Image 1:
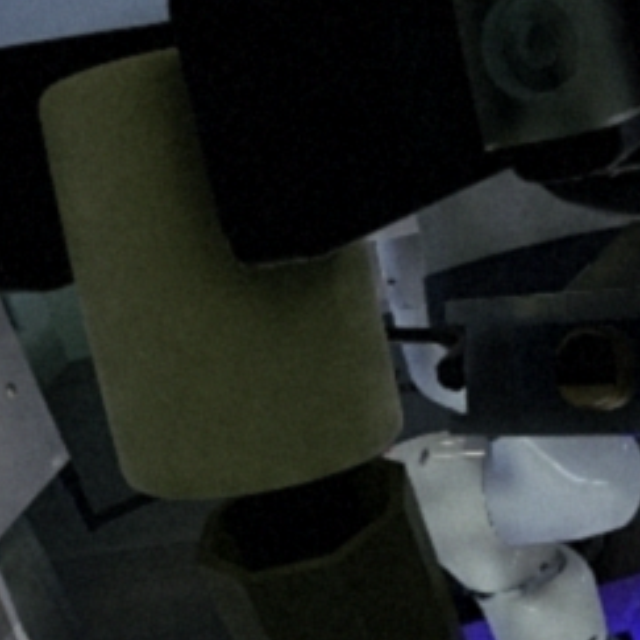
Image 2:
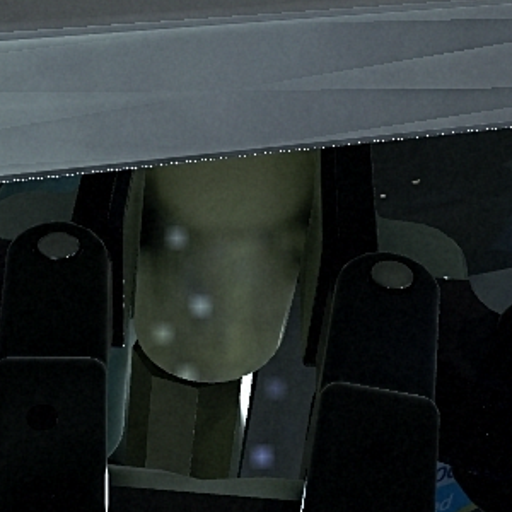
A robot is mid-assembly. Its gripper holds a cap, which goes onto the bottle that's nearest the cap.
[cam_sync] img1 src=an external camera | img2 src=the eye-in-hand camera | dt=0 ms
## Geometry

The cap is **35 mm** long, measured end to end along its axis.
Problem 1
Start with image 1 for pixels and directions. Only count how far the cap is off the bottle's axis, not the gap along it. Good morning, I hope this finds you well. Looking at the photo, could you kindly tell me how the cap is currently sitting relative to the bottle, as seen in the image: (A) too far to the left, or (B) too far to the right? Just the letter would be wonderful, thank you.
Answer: A
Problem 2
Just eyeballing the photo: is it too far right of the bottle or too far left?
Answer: It's too far left.
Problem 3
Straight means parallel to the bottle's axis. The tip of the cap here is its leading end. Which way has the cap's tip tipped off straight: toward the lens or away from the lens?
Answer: Toward the lens, by 10°.
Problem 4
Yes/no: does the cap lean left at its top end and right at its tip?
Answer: no
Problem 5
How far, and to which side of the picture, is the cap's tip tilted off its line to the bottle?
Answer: 10° to the left
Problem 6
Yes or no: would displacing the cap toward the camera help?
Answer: Yes
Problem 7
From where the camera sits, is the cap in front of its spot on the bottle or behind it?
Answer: behind
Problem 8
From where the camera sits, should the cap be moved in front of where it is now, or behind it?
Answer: in front
